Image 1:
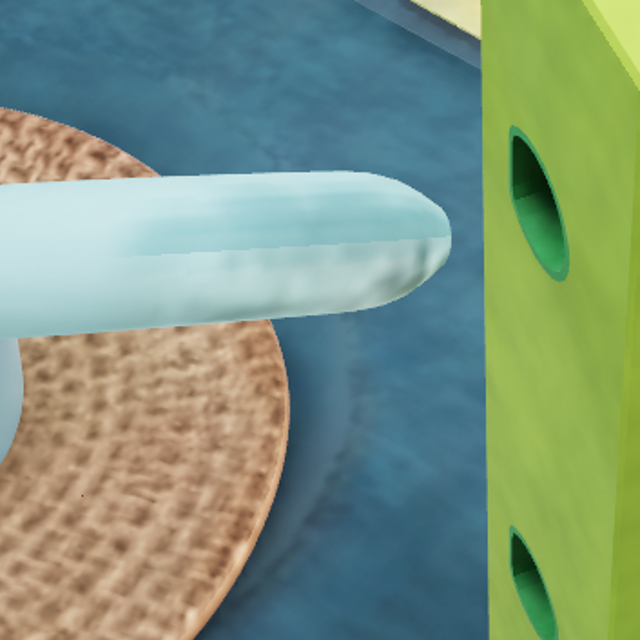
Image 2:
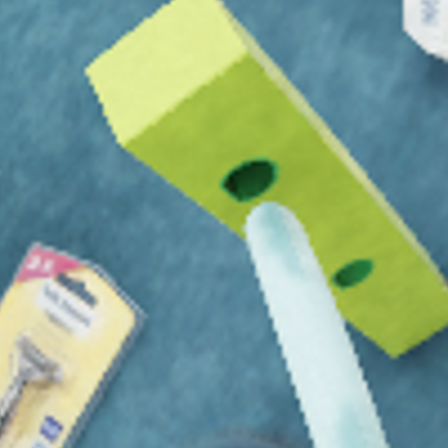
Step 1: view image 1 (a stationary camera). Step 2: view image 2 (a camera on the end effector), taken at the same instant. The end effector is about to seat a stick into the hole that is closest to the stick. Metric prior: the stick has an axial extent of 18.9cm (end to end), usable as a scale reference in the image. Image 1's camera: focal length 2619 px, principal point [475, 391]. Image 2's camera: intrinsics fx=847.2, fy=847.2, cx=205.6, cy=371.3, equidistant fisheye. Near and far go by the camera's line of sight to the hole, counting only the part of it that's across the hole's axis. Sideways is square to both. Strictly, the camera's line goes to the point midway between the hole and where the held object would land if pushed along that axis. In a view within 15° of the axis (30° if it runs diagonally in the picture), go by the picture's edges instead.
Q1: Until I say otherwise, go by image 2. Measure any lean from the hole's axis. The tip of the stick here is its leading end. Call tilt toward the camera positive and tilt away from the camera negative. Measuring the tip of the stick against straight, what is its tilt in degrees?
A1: -22.0°
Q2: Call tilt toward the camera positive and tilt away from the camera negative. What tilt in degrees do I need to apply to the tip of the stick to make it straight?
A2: +22.0°
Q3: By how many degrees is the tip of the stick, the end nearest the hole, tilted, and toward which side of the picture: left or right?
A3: 4.4° to the right
